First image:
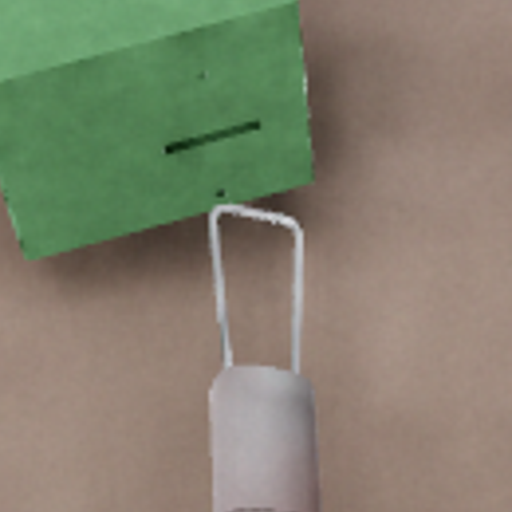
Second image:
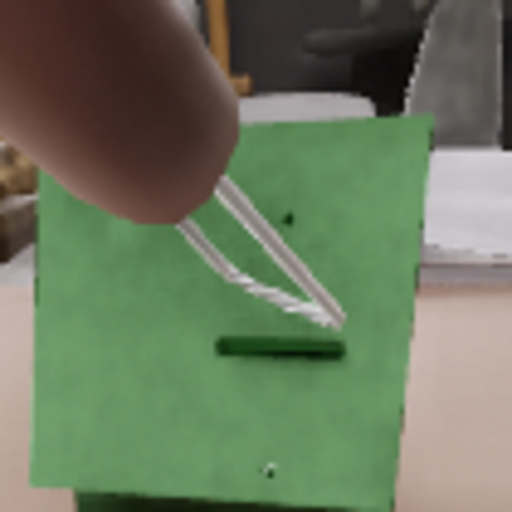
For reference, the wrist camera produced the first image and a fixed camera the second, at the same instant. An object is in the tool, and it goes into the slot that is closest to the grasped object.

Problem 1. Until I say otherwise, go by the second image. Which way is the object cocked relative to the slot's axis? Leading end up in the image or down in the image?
Down
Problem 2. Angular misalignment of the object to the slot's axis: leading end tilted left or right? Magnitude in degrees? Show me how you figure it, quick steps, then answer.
Leading end at (290,304)
30 mm back along its center line: (128,129)
If it were straight, that would be at (245,196)
The difference has a component of 122.8 px left
At about 18.54 px/mm, that's 122.8 / 18.54 = 6.6 mm
Its back end leans asin(6.6 / 30) = 13° that way, so its leading end points right
Answer: 13° right
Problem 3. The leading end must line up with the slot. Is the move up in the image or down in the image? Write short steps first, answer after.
Leading end at (290,304), slot at (278,348)
Gap along the axis ≈ 14.4 mm
Pushed straight in, it lands at (300,329)
Its miss has a component of 18.2 px up in the image
Scale that way ≈ 9.68 px/mm
Offset = 18.2 / 9.68 = 1.9 mm
Answer: Down
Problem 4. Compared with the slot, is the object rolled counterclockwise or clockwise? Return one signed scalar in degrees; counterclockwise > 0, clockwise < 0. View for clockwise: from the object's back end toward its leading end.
-24
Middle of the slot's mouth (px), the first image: (211,137)
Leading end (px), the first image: (255,209)
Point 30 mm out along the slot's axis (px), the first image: (274,322)
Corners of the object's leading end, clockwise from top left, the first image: (215,199), (297,215), (295,220), (212,203)
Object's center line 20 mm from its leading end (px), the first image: (260,333)
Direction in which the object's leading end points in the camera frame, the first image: [-0.02, -0.77, 0.64]
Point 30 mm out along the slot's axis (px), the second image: (240,292)
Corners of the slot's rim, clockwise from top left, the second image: (216,337), (346,339), (344,360), (214,357)
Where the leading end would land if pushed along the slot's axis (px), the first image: (226,124)
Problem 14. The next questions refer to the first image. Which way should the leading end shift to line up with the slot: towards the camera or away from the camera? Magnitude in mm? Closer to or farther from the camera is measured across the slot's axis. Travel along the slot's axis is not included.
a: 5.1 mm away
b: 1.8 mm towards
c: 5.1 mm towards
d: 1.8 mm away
d
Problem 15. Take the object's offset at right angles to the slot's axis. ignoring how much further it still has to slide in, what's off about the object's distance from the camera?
it's too close
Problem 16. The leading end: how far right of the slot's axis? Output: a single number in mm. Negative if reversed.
+2.3
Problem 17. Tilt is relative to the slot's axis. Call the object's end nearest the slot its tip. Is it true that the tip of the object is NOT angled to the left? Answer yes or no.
yes
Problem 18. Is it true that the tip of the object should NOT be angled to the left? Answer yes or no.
no
